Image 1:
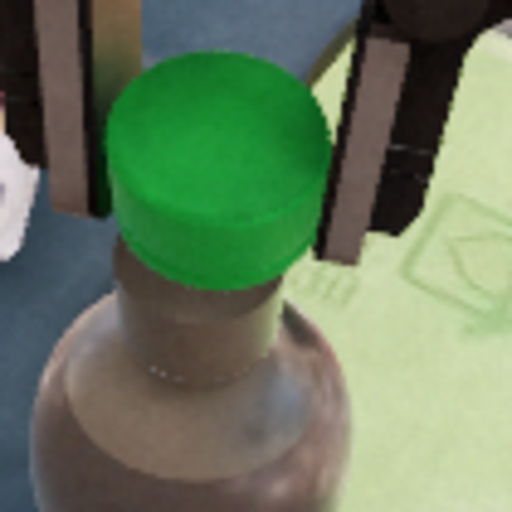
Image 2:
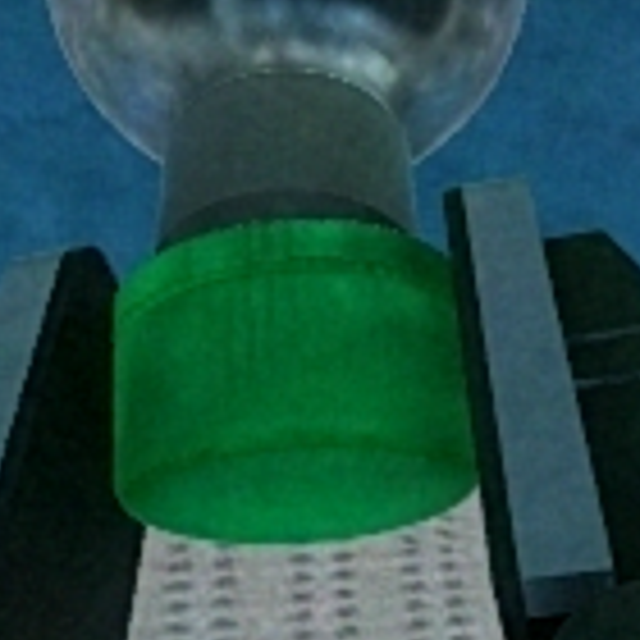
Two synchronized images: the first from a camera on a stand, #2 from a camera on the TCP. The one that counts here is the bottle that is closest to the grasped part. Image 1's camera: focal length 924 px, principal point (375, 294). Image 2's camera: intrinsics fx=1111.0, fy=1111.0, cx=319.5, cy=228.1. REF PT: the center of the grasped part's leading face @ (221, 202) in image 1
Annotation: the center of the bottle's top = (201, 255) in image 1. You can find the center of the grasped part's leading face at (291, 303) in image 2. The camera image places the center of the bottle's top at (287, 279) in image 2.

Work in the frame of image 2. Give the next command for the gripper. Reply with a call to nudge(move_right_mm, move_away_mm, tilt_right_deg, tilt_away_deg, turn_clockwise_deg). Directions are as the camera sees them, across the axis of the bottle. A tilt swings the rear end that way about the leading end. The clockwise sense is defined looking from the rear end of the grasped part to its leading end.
nudge(-0.3, 5.4, -3, -10, 0)
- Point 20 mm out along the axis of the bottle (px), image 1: (203, 159)
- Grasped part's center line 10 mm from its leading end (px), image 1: (220, 163)
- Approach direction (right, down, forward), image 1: [-0.16, 0.62, 0.77]
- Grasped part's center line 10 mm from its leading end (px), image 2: (297, 411)
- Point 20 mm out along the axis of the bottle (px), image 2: (287, 468)
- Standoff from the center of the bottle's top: 6.9 mm
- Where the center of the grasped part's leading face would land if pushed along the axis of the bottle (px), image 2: (291, 243)
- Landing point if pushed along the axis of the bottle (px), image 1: (219, 233)
